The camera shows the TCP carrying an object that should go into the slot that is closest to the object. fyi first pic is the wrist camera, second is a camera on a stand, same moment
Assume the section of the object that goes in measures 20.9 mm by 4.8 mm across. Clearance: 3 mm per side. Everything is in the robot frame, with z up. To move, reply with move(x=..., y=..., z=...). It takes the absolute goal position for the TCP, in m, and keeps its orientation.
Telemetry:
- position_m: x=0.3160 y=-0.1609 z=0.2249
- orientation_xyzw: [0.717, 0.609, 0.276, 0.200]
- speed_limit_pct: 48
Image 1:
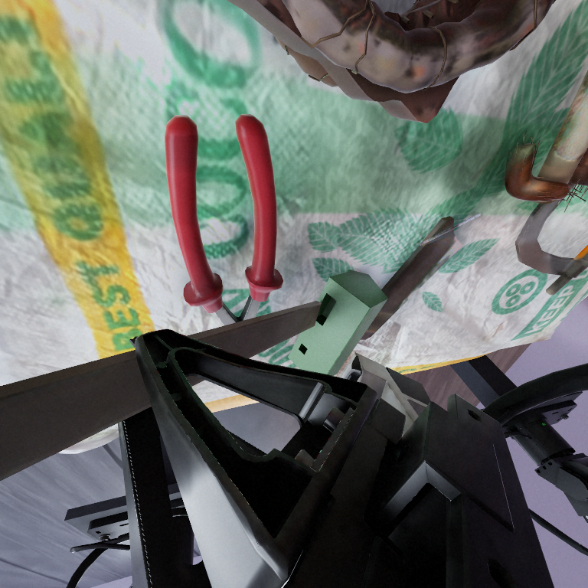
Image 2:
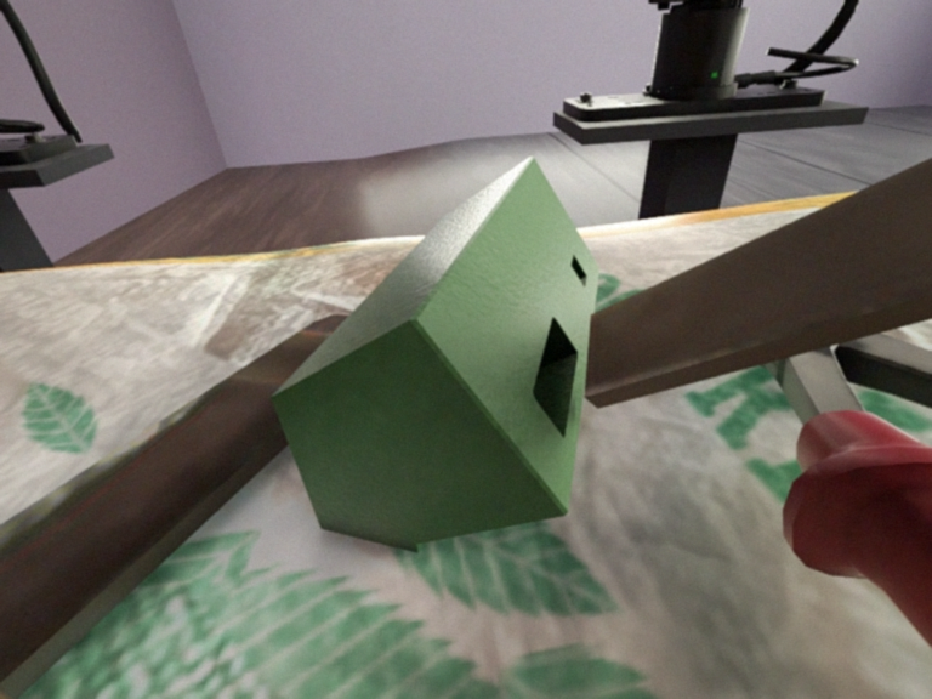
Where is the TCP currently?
x=0.3160 y=-0.1609 z=0.2249

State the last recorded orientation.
[0.717, 0.609, 0.276, 0.200]
